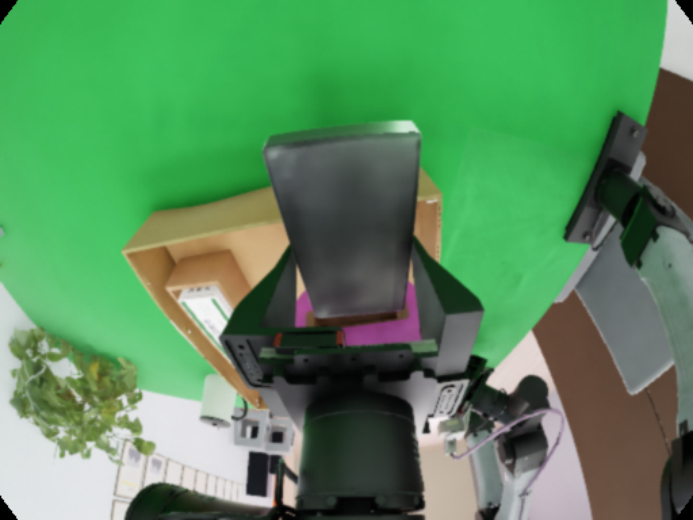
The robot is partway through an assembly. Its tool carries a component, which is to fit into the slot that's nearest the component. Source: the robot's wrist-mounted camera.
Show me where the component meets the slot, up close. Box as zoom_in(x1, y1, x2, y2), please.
zoom_in(210, 60, 510, 360)
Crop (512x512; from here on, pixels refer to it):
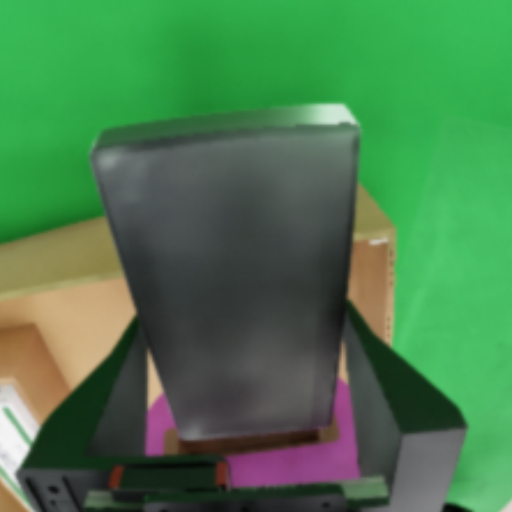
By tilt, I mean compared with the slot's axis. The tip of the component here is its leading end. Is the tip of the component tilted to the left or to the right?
The tip is tilted to the left.
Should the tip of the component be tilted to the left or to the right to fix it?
The tip should be tilted to the right.
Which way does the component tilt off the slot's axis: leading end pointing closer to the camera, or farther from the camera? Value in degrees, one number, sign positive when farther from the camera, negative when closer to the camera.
7
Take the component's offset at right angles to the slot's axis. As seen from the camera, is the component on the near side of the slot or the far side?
near
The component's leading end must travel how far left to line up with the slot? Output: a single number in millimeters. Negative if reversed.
4
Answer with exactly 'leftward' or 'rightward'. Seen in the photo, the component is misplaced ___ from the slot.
rightward
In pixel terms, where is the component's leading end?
[254, 422]
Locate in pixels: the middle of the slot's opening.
[249, 435]
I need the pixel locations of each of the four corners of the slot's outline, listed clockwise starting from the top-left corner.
[178, 429], [318, 411], [324, 439], [178, 458]
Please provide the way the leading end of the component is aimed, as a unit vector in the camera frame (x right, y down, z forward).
[0.09, 0.65, 0.75]
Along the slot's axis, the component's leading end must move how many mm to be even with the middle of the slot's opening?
18 mm
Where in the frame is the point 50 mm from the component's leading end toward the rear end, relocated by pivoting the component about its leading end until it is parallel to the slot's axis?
[242, 354]
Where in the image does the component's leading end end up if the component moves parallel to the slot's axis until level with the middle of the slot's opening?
[258, 442]
